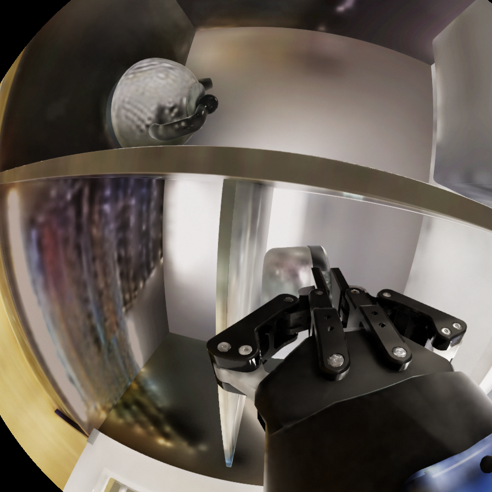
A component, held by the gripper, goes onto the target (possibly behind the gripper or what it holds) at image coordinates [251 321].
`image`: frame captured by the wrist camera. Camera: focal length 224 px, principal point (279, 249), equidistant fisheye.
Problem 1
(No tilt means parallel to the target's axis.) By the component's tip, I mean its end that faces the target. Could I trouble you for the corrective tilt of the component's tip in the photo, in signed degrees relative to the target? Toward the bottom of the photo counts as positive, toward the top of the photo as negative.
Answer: -7.7°
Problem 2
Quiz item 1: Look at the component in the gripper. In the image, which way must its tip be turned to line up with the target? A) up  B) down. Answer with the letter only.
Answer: A
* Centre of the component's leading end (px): (265, 303)
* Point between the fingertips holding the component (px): (323, 279)
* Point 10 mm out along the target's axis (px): (259, 322)
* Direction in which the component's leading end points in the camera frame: [-1.00, 0.00, 0.01]
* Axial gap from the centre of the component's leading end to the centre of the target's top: 13 mm
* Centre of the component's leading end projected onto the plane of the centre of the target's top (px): (252, 301)
